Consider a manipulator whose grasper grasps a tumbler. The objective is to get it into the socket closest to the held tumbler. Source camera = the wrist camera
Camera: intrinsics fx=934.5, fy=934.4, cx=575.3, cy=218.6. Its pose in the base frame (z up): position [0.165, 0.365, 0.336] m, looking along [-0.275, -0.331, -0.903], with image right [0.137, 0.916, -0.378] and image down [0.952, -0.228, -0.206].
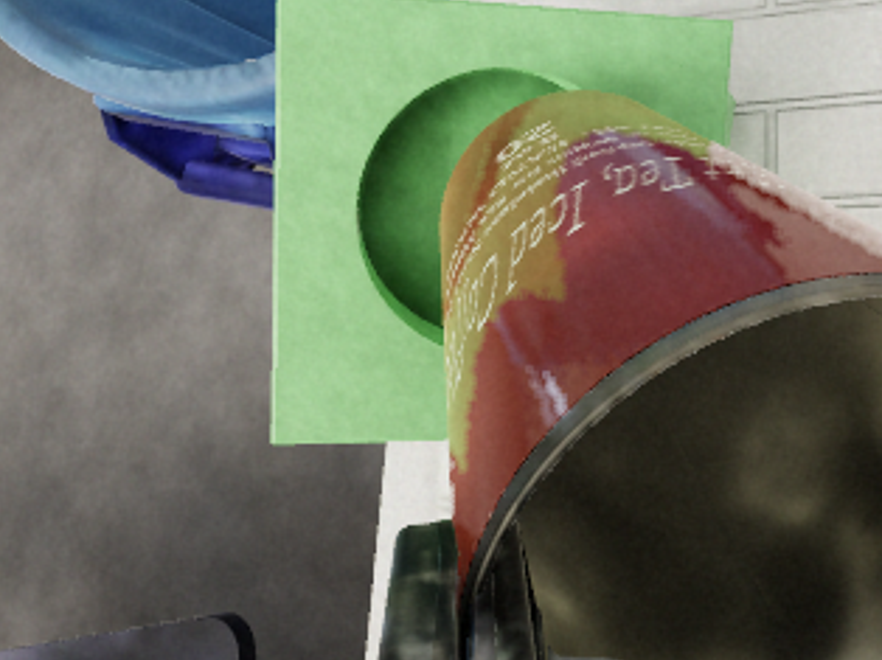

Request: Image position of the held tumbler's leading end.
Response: [574, 221]
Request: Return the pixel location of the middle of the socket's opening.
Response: [506, 215]
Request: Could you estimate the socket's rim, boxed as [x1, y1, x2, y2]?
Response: [356, 67, 647, 358]
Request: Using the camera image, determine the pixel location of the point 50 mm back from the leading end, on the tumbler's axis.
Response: [625, 301]
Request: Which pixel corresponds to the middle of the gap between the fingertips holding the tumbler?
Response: [464, 584]
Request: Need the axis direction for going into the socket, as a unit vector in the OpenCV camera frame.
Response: [-0.21, -0.14, 0.97]
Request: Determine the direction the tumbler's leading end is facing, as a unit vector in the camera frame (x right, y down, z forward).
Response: [-0.21, -0.33, 0.92]
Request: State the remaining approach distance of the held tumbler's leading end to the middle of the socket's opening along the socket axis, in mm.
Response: Hard to tell from nearly end-on: roughly 0 to 17 mm. A side view would settle it.
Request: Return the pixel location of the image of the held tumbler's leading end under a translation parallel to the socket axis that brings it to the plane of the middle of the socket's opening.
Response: [568, 217]
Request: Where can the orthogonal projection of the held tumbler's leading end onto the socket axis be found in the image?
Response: [510, 219]
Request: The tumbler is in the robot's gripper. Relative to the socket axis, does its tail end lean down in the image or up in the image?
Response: Down
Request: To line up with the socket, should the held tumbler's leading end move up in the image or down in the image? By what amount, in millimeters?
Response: Up, 0.9 mm
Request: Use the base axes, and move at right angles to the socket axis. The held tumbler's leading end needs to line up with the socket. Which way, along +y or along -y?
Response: -y
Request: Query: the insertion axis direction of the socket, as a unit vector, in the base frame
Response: [-0.43, -0.48, -0.77]
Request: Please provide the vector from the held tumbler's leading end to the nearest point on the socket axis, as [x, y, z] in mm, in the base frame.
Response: [-1.6, -13.6, 9.4]
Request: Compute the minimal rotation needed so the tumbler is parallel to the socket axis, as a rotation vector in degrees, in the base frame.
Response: [0, -10, 6]
